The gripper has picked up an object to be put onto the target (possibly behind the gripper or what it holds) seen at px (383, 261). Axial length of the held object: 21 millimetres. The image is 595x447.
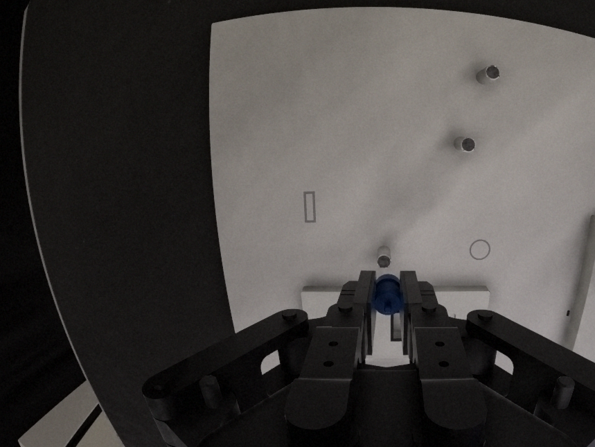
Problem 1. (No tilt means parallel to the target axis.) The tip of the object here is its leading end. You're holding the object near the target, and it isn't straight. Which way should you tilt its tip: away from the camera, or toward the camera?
away

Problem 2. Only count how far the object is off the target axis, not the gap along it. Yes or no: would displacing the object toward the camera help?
Yes

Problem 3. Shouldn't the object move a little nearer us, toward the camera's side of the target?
Yes

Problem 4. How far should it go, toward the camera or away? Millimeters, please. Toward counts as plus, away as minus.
+2 mm

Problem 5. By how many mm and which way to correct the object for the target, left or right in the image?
2 mm left

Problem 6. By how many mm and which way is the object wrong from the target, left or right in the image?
2 mm right
